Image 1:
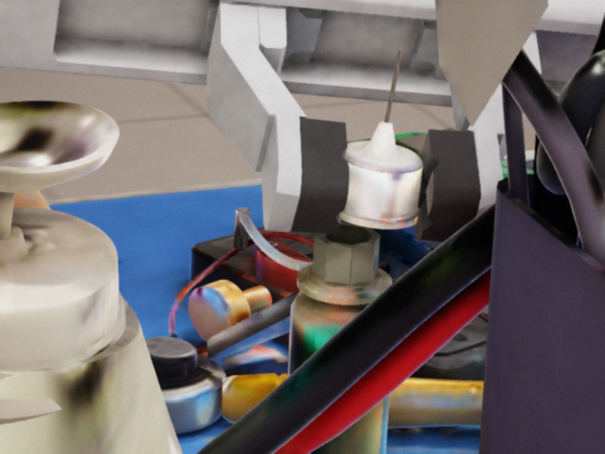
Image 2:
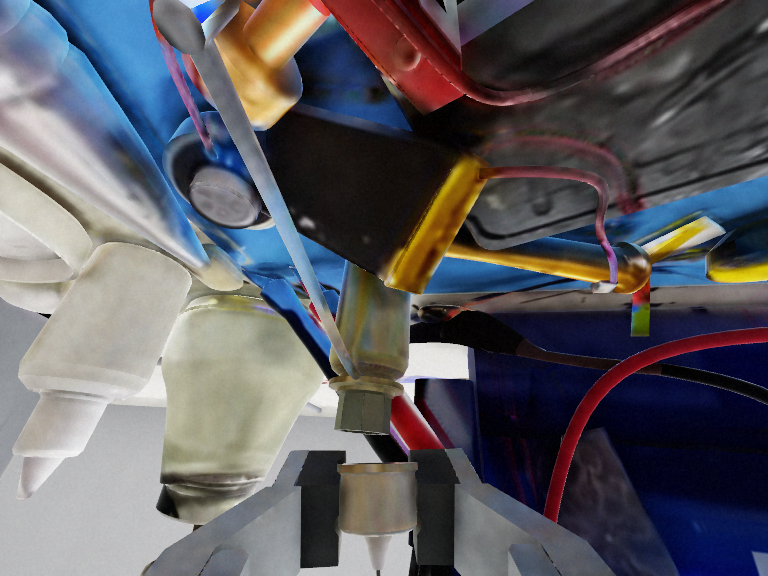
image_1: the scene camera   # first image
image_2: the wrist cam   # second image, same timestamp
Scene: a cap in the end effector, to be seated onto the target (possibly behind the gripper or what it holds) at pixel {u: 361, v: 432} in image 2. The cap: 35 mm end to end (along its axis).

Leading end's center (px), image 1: [372, 211]
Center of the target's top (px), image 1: [347, 234]
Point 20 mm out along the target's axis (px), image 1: [352, 144]
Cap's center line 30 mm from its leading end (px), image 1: [394, 72]
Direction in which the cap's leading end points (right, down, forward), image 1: [-0.13, 0.92, 0.36]
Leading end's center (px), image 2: [377, 463]
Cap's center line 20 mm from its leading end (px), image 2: [378, 573]
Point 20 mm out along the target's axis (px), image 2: [351, 535]
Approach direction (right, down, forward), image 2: [0.07, -0.87, 0.49]
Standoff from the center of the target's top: 6 mm
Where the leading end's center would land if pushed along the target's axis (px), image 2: [379, 434]
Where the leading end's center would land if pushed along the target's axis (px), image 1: [370, 239]
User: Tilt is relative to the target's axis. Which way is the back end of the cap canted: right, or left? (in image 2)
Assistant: It's canted right.
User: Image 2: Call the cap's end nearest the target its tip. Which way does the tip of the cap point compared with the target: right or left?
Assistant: Left
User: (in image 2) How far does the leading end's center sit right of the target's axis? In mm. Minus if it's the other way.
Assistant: 5
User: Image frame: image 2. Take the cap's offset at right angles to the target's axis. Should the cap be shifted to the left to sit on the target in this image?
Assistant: Yes
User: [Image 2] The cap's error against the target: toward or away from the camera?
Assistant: Away
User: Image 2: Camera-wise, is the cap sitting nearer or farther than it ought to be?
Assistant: farther
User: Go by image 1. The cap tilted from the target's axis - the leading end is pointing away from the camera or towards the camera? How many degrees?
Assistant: Towards, 1°
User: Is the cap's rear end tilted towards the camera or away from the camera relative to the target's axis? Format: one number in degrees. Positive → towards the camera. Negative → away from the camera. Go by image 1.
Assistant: -1
